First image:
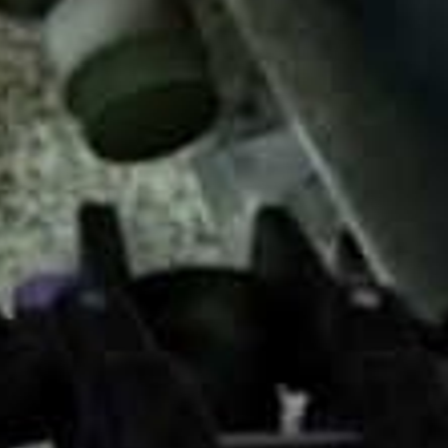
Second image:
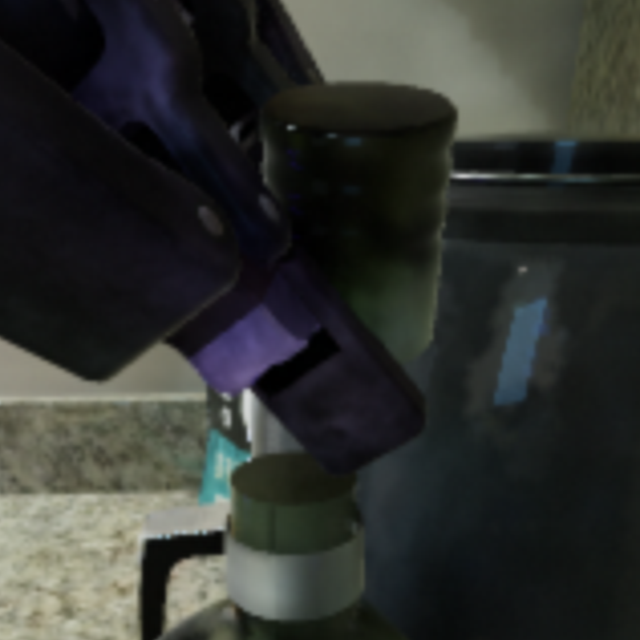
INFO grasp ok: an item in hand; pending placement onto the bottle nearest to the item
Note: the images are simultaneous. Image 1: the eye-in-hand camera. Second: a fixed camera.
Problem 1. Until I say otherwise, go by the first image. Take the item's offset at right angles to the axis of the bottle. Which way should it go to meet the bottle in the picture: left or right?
Right
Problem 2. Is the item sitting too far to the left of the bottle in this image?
Yes
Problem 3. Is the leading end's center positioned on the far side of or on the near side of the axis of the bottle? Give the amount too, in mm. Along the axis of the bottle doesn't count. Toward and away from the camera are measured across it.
Far side, 10.8 mm
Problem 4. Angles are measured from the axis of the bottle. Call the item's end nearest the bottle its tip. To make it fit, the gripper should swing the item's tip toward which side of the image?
Left
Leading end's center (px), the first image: (192, 297)
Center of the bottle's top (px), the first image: (155, 124)
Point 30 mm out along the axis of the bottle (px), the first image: (205, 263)
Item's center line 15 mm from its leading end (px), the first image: (197, 374)
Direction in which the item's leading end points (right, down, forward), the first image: [0.00, -0.93, 0.37]
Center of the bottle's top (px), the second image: (293, 476)
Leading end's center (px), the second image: (350, 329)
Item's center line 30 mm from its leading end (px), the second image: (356, 158)
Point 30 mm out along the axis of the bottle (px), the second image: (291, 334)
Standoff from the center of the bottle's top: 31.5 mm
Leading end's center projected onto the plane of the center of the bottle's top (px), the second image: (347, 481)
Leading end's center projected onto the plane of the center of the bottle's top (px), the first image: (144, 157)
